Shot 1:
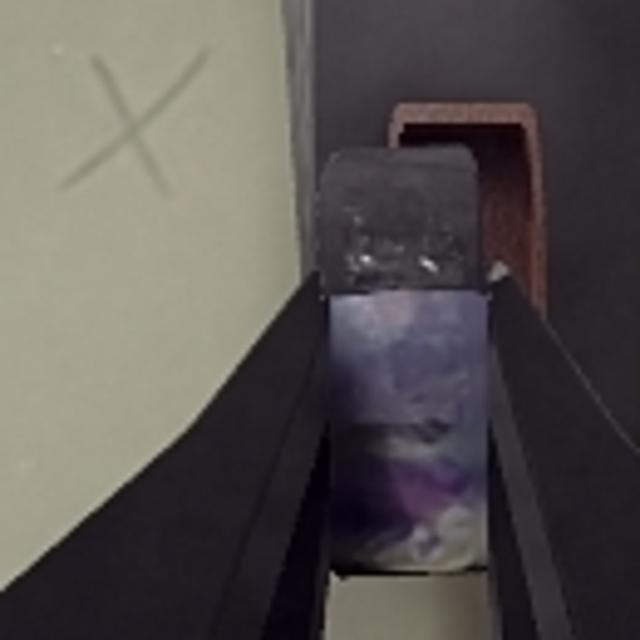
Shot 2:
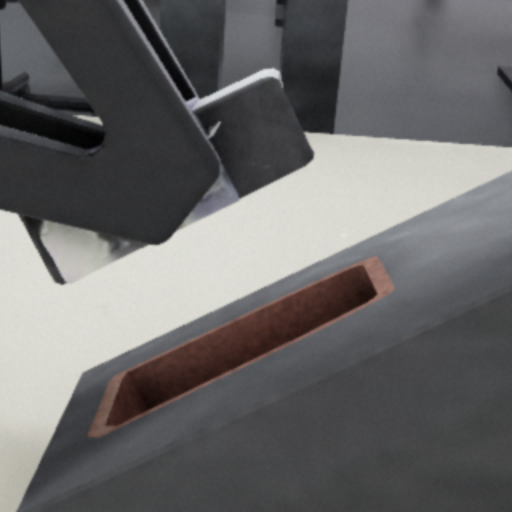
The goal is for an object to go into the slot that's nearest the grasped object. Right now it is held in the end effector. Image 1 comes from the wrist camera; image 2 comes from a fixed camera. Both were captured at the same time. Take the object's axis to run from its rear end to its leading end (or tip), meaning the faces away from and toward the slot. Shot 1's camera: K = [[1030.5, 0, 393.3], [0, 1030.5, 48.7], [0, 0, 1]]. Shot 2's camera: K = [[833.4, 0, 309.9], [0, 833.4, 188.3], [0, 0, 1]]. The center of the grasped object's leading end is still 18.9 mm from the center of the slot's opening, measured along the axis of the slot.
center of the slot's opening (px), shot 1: x=468, y=283
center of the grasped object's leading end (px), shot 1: x=413, y=327
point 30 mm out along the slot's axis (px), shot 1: x=478, y=373
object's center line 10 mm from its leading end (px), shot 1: x=411, y=361
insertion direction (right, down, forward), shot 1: [0.04, -0.07, 1.00]
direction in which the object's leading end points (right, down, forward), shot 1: [0.04, -0.07, 1.00]
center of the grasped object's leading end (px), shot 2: x=191, y=214
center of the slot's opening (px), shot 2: x=242, y=340
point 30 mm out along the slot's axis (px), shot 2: x=146, y=157
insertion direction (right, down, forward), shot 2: [0.42, 0.88, 0.21]
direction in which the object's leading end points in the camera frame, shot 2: [0.42, 0.88, 0.21]
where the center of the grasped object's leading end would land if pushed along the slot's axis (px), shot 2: x=246, y=322
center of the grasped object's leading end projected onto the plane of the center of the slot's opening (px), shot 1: x=416, y=277
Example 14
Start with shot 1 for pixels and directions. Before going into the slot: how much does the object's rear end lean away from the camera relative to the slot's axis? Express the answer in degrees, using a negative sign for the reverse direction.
0
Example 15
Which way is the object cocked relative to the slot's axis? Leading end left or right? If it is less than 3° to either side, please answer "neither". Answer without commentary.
neither
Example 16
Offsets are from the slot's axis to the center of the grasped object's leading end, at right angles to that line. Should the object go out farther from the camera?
Yes
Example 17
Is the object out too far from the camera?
No
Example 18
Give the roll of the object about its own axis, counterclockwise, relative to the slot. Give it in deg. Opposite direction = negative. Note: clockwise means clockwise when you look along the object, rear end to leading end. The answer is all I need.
1
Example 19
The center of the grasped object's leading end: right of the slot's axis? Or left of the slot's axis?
left
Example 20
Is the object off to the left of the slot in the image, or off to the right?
It's off to the left.
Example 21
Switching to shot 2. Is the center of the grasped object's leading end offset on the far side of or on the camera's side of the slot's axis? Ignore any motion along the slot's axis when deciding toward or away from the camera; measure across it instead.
far side
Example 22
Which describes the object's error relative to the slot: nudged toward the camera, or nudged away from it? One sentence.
It's nudged away from the camera.
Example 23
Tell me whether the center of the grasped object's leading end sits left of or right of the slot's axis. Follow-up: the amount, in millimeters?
2 mm right
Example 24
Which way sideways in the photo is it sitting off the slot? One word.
right
